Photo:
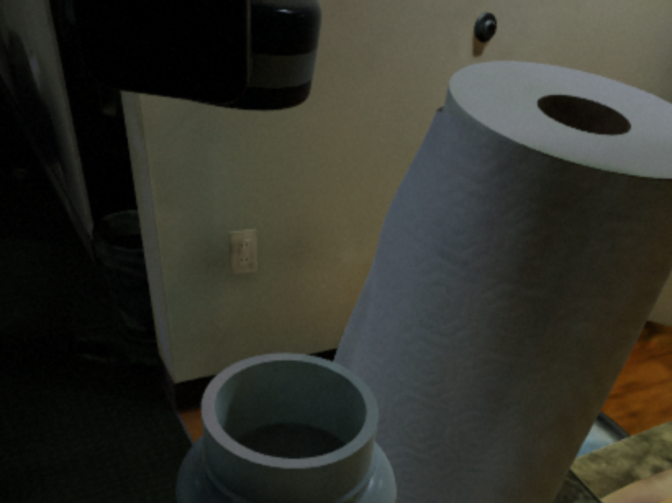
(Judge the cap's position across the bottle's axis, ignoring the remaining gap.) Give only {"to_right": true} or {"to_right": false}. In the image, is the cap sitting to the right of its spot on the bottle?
{"to_right": false}

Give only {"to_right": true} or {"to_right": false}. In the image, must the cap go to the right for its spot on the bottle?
{"to_right": true}

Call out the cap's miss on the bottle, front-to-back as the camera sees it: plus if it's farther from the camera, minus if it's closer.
+23.2 mm

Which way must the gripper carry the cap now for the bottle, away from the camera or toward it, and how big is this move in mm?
Toward the camera, 23.2 mm.

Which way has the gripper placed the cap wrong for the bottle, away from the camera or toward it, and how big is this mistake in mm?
Away from the camera, 23.2 mm.

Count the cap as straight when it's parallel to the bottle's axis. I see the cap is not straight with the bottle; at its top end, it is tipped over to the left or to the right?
It is tipped to the right.
